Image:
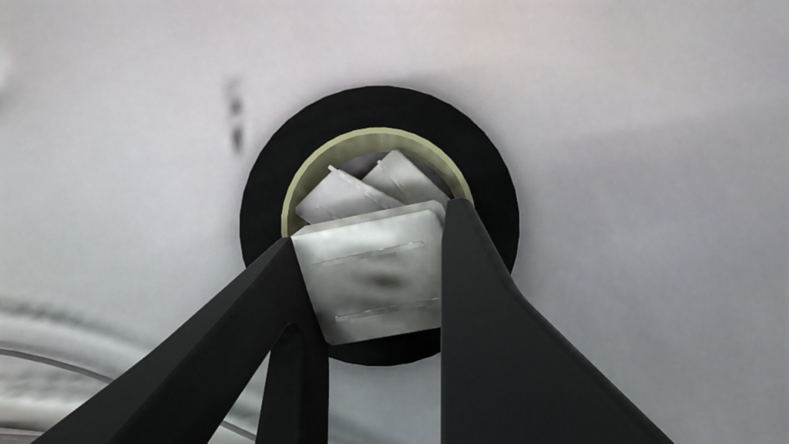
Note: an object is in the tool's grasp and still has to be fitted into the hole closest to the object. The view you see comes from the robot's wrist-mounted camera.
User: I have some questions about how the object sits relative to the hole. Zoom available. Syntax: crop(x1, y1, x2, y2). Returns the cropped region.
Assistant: crop(140, 10, 570, 440)
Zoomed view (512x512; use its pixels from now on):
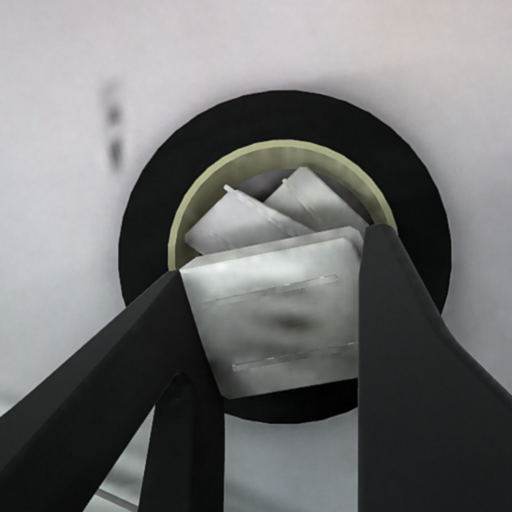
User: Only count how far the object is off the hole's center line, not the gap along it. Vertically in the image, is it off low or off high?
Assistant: Low
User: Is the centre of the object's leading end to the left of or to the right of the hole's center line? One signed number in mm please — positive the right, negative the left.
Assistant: 3.2
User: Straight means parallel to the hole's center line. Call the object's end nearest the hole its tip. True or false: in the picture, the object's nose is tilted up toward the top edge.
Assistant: True
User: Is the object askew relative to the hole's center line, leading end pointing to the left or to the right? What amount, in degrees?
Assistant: 8° right
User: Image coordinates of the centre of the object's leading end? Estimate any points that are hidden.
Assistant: (299, 301)
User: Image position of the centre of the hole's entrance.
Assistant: (283, 254)
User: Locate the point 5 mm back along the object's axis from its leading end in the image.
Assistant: (292, 312)
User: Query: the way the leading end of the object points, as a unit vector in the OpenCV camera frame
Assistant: [0.17, -0.24, 0.95]
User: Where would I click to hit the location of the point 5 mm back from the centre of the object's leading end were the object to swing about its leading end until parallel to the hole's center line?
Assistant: (297, 302)
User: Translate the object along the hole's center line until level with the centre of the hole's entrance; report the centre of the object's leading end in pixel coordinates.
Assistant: (301, 299)
